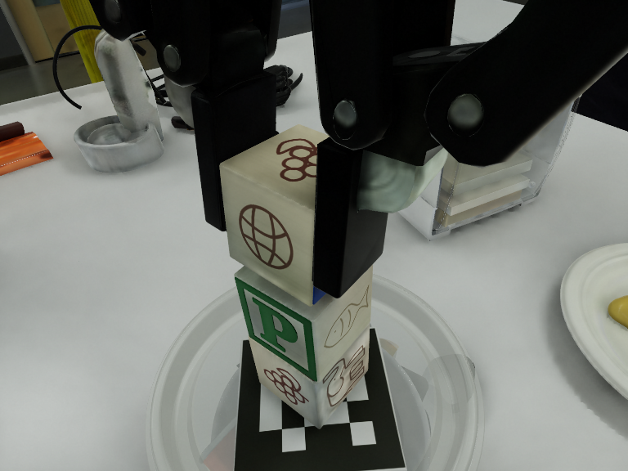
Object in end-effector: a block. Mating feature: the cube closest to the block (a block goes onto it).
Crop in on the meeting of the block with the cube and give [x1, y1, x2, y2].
[170, 120, 460, 410]
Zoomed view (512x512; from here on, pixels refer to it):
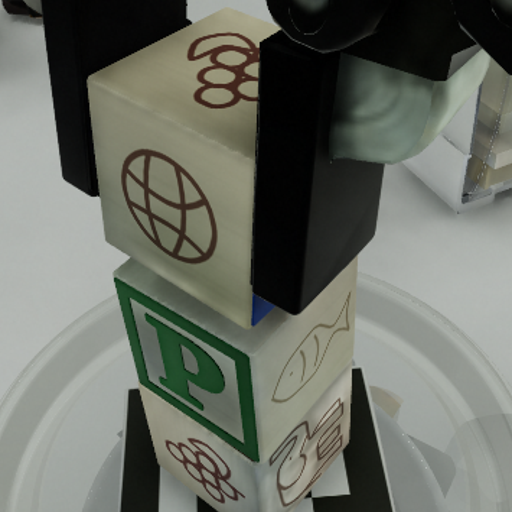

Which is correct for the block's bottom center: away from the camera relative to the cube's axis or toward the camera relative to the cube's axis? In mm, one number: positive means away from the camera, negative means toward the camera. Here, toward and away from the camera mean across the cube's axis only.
-0.1

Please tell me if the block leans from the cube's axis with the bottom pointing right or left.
Left

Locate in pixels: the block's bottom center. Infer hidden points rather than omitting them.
(234, 234)

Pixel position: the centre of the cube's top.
(236, 256)

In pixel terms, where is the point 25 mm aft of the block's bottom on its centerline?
(238, 99)

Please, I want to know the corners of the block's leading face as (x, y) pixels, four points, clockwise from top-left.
(102, 241), (223, 157), (362, 227), (249, 334)

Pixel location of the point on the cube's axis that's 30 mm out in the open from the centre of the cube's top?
(220, 100)

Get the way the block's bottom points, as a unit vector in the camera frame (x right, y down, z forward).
[-0.04, 0.77, 0.63]

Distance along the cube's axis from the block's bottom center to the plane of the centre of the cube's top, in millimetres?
5.0 mm

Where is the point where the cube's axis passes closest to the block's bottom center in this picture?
(233, 233)

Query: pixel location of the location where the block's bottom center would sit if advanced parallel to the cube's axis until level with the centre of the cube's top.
(236, 256)
